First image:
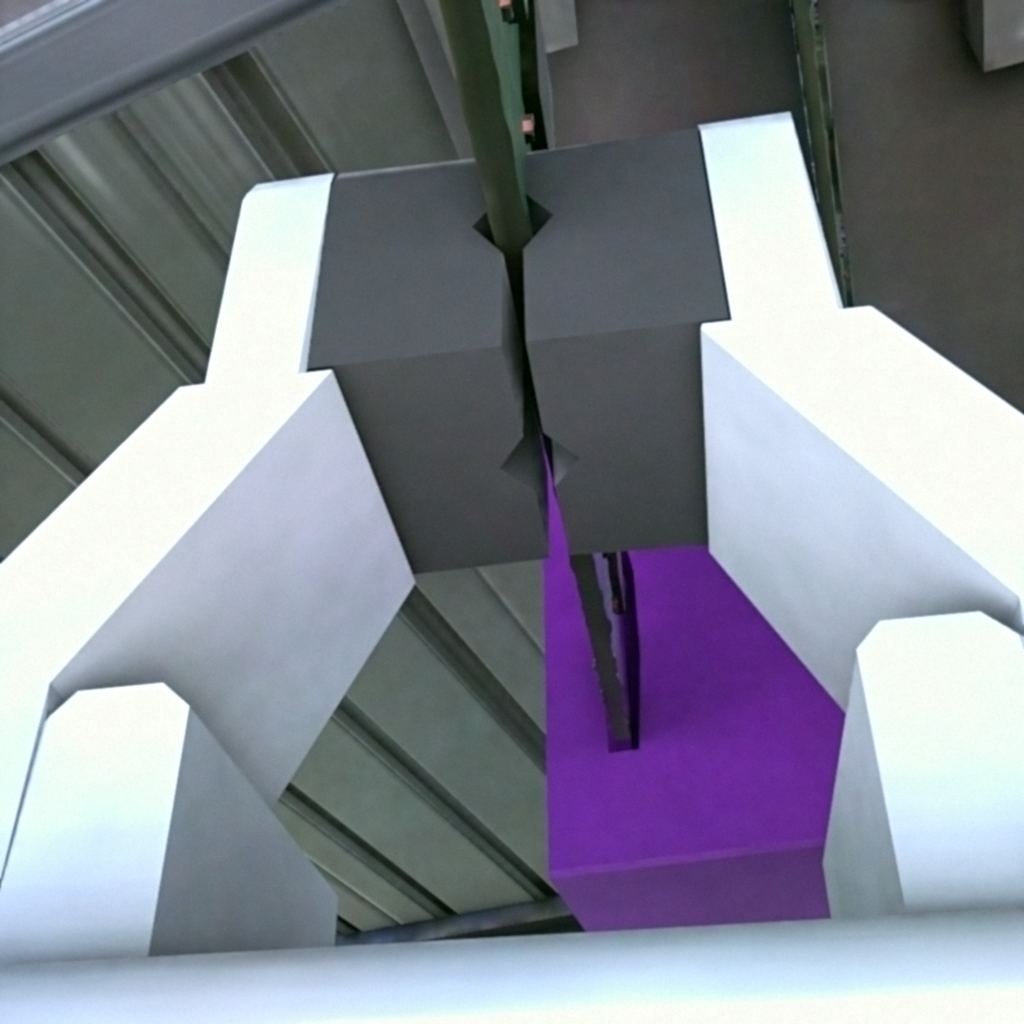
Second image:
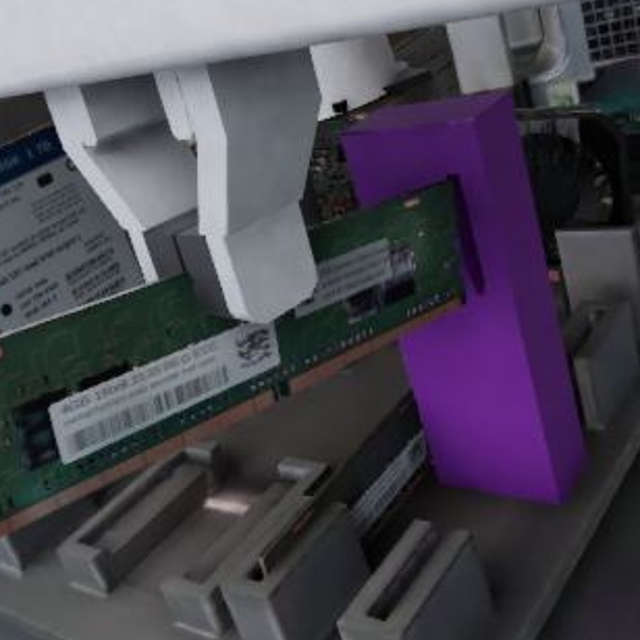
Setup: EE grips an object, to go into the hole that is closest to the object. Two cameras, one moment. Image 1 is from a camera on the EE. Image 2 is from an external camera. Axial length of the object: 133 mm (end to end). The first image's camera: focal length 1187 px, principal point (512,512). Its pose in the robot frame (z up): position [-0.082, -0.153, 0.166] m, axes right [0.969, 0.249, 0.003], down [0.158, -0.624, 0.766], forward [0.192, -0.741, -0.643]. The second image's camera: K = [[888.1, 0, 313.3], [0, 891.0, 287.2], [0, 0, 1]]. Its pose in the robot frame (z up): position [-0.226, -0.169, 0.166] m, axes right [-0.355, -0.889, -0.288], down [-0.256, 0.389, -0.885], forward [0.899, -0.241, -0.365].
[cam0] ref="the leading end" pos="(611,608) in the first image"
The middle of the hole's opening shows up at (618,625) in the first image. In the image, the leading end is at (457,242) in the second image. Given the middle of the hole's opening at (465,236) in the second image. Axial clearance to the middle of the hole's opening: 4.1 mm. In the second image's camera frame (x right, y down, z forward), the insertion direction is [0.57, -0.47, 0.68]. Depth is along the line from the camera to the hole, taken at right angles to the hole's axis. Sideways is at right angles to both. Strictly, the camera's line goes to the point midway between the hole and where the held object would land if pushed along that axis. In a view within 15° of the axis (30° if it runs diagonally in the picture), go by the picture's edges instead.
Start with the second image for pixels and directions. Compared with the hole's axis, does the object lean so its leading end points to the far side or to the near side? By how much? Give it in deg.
1 degree to the near side
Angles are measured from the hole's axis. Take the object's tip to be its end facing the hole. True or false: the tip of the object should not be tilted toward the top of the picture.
False
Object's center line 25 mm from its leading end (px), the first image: (591,496)
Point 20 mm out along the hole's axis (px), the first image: (573,519)
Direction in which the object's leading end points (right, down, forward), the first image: [0.15, 0.49, 0.86]
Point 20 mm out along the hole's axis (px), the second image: (426,274)
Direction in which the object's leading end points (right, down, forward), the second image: [0.72, -0.29, 0.63]
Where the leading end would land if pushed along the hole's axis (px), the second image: (465,235)
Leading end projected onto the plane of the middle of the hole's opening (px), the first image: (620,627)
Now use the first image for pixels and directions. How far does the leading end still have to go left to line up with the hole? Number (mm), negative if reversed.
0.1
